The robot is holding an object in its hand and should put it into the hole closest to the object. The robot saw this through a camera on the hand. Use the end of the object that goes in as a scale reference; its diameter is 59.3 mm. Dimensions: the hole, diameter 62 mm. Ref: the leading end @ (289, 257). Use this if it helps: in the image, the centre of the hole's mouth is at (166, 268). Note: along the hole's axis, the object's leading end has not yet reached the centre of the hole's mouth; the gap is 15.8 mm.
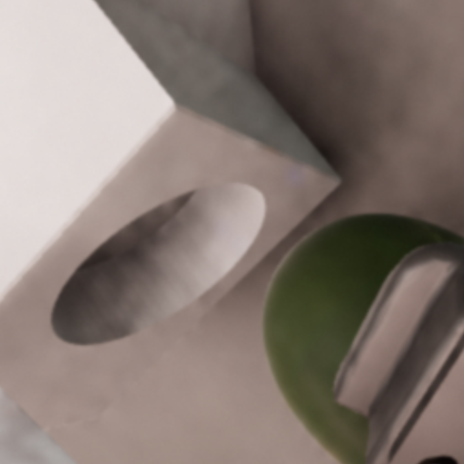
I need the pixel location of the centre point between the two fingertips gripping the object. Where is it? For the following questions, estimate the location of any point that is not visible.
(432, 356)
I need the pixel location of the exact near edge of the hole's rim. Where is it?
(121, 228)
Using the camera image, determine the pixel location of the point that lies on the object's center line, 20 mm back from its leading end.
(348, 304)
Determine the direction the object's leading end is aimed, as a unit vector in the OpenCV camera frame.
[-0.77, -0.62, 0.15]
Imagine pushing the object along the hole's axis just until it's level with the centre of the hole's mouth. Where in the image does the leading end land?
(254, 213)
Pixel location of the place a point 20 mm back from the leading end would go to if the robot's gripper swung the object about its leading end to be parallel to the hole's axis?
(335, 316)
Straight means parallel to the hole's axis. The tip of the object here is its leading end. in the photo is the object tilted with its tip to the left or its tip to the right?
left
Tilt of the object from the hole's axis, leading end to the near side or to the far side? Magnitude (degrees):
near side, 1 deg
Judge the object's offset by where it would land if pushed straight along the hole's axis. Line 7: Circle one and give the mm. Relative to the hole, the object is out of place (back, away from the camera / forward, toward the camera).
Back, away from the camera, 5 mm
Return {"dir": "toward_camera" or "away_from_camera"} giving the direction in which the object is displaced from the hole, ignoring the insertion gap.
{"dir": "away_from_camera"}
